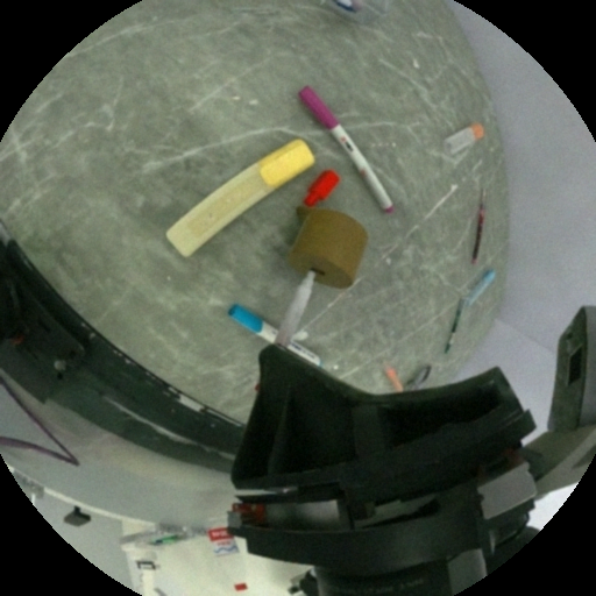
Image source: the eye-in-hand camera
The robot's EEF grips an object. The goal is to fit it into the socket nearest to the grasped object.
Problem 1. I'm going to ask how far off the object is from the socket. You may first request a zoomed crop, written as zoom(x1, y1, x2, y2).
zoom(260, 210, 380, 330)
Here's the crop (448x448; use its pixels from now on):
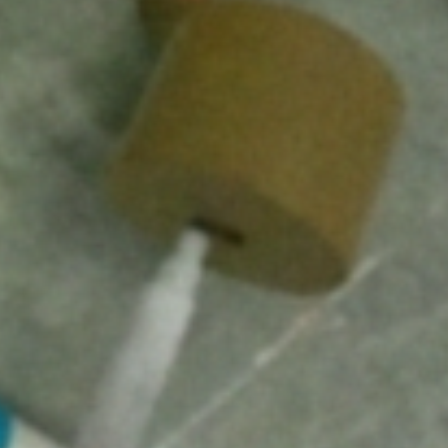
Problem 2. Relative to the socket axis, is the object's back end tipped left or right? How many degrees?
1° right
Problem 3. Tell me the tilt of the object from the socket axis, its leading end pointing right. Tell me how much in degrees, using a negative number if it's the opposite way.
-1
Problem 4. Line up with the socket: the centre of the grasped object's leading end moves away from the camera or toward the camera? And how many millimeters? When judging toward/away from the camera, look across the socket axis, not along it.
Hard to tell from this view: somewhere between 2.0 mm toward and 8.0 mm away. I'd look again from closer, or from another side.
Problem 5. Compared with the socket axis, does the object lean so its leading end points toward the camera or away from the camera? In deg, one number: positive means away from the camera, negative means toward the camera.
3
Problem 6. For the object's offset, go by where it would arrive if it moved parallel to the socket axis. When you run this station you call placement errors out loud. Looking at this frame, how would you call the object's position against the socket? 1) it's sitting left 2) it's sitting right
1
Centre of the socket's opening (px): x=223, y=233
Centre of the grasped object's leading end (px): x=203, y=219
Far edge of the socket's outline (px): x=220, y=241
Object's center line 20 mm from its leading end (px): x=160, y=317
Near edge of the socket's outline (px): x=227, y=226
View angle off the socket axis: 70°
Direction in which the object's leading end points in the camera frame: [0.39, -0.88, 0.27]
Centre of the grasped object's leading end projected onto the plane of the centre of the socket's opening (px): x=204, y=217
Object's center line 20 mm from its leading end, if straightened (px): x=158, y=318
